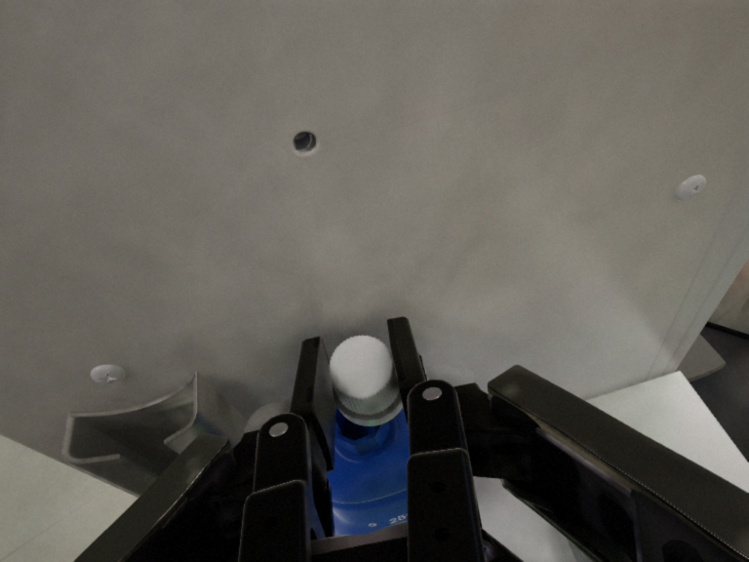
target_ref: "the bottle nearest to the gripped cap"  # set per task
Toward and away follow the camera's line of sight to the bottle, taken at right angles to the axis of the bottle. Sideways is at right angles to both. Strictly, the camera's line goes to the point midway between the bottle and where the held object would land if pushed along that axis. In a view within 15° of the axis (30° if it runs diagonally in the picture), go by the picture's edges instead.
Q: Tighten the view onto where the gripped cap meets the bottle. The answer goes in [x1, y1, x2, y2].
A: [290, 300, 460, 470]
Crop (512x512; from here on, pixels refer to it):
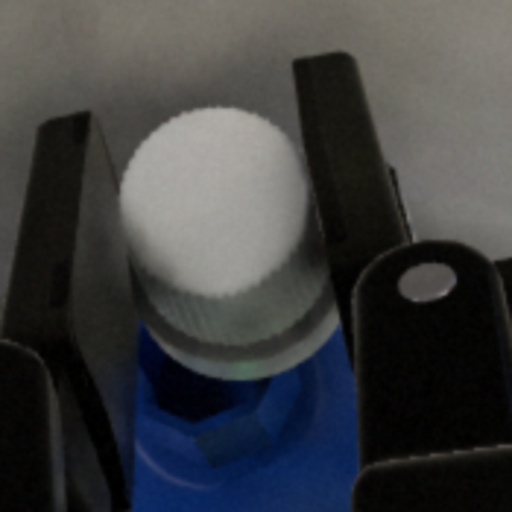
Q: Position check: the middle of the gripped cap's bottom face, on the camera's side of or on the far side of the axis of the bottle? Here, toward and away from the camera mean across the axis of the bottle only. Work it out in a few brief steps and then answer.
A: Bottom at [242, 266], bottle at [200, 351]
Gap along the axis ≈ 11.2 mm
Pushed straight on, it lands at [261, 307]
Its miss has a component of 9.4 px away from the camera
Scale that way ≈ 7.92 px/mm
Offset = 9.4 / 7.92 = 1.2 mm
So: Far side
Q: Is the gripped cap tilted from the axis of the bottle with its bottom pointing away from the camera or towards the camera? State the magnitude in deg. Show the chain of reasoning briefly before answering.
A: If it were straight, the gripped cap would be seen about 28° from end-on
It's seen about 19° from end-on
Its top leans 28 - 19 = 9° towards the camera, so its bottom points away from the camera
So: Away, 9°
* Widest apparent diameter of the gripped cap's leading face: 226 px
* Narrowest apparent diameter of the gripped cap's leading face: 218 px
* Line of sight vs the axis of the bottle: 26°
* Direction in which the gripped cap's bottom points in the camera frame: [0.13, 0.48, 0.87]
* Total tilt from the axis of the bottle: 9°
